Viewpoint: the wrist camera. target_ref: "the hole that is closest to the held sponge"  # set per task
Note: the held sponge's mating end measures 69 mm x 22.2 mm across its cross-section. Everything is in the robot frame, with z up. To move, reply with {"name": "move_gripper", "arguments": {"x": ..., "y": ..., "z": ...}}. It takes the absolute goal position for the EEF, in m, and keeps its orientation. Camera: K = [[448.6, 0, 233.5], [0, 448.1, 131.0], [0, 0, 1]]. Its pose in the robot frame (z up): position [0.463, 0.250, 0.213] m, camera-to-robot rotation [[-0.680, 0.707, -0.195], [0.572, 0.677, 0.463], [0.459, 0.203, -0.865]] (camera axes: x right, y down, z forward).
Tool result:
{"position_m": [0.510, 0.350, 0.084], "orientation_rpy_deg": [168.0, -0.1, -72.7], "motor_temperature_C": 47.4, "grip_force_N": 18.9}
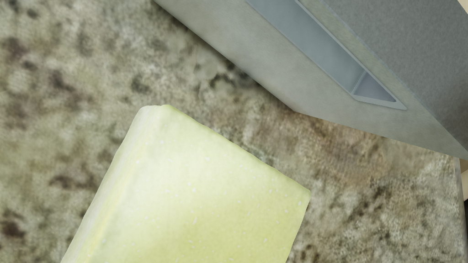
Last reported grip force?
18.9 N
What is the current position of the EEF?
[0.510, 0.350, 0.084]
